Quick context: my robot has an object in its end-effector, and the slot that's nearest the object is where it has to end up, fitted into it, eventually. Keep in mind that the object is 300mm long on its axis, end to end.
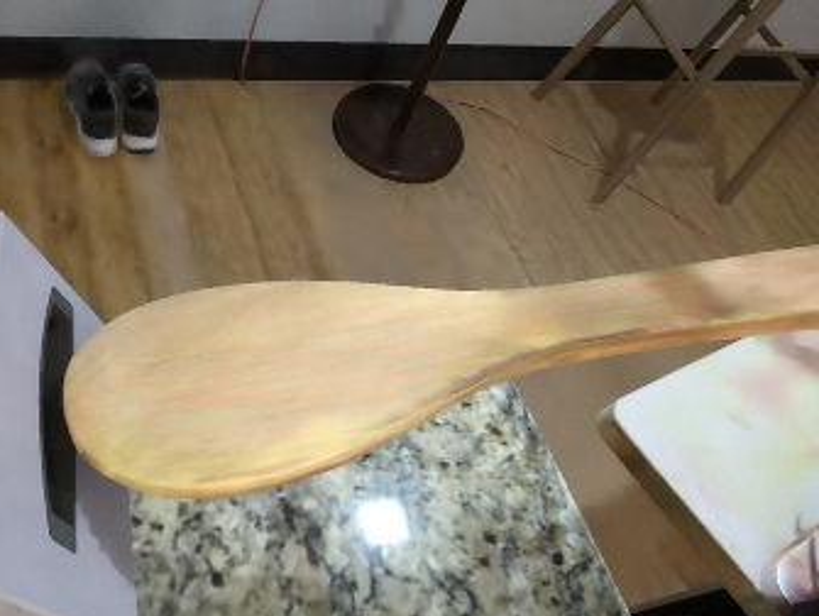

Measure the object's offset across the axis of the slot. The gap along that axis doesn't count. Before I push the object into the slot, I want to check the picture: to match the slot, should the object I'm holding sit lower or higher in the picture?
higher
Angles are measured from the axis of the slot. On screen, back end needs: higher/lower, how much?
Higher, 16.5°
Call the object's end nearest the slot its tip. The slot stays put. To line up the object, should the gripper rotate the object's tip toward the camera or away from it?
Rotate the tip 16.5° away from the camera.
